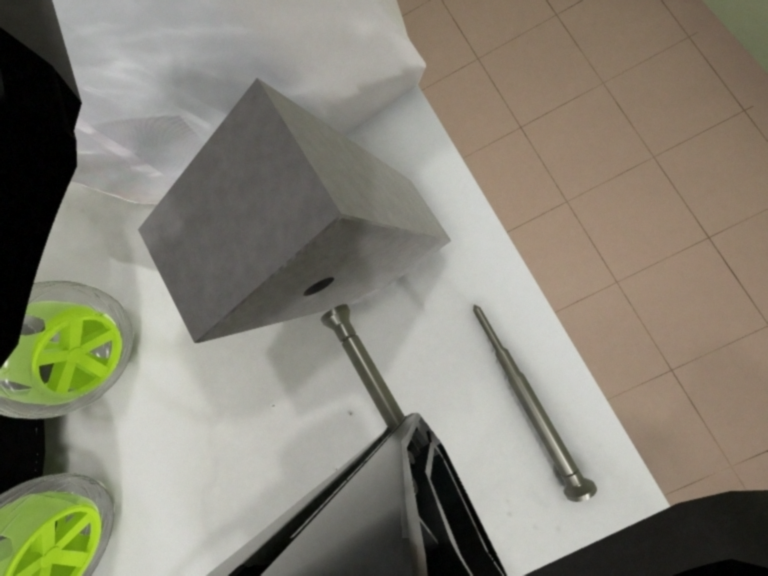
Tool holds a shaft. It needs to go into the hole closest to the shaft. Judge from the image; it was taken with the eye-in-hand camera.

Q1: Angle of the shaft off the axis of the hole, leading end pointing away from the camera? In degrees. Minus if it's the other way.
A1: +8
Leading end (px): (333, 311)
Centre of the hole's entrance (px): (318, 286)
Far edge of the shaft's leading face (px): (335, 315)
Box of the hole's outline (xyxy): [303, 277, 334, 296]
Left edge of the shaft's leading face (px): (319, 319)
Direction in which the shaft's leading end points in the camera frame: [-0.52, -0.81, 0.28]
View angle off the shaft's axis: 73 degrees
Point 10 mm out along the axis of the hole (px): (333, 312)
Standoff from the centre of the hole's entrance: 9.7 mm
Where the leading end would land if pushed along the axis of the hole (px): (319, 286)
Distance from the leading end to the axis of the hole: 0.1 mm
